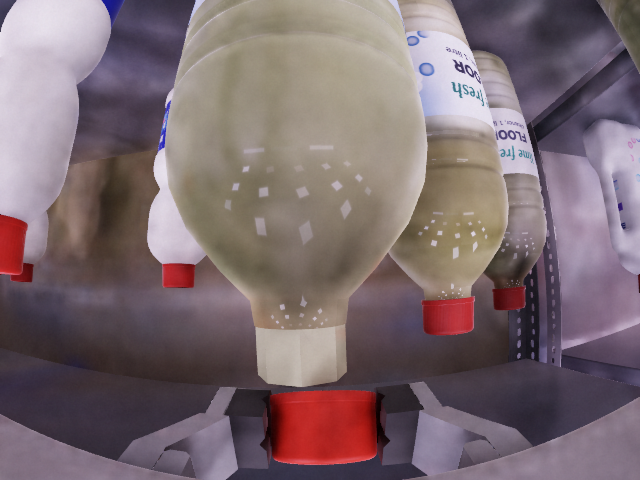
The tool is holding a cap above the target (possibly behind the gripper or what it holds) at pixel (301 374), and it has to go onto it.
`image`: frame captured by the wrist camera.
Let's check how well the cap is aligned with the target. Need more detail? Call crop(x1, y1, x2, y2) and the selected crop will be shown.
crop(250, 280, 450, 480)
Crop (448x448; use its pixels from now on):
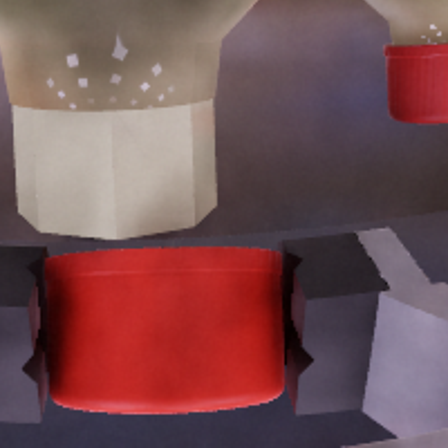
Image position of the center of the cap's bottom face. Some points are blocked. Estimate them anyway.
(163, 262)
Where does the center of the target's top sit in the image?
(116, 211)
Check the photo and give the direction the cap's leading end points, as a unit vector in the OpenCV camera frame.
[-0.03, -0.82, 0.57]
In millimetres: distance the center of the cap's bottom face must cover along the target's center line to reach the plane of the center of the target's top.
7 mm
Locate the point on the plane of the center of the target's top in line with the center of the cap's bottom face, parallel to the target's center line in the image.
(161, 210)
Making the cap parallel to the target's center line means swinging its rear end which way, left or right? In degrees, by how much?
1° right
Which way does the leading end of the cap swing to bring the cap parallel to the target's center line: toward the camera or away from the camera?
toward
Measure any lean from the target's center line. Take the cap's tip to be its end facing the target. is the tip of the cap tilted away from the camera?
yes
